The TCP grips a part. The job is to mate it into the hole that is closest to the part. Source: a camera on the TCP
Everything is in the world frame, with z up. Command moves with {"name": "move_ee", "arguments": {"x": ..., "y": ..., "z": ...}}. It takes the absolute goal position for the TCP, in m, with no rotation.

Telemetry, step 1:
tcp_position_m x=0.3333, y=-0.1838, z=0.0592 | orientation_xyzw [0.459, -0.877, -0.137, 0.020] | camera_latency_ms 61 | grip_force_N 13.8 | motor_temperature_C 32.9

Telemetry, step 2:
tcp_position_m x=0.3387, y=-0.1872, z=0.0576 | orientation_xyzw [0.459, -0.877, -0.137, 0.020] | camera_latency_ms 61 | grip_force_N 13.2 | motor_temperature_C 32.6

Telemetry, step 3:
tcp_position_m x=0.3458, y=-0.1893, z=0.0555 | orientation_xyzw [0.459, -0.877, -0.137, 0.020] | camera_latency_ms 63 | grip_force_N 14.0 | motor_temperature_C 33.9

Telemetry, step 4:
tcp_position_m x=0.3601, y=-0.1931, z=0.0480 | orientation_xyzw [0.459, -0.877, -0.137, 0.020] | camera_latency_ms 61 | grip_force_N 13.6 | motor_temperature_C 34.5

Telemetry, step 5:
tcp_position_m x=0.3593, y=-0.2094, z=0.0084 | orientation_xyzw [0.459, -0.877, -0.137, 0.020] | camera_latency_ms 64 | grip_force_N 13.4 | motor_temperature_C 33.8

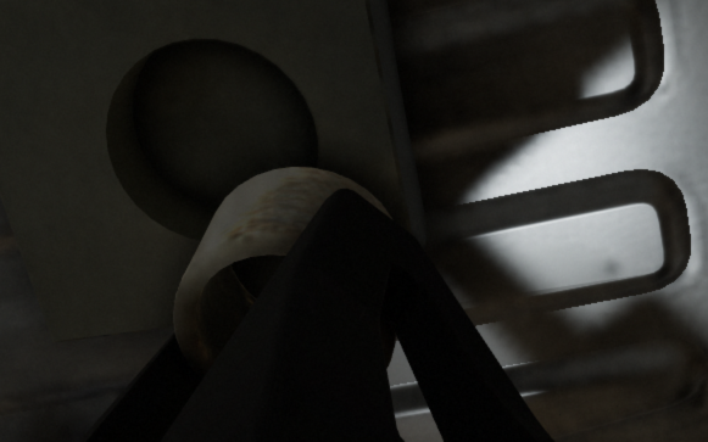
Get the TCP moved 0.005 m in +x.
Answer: {"name": "move_ee", "arguments": {"x": 0.3643, "y": -0.2094, "z": 0.0084}}
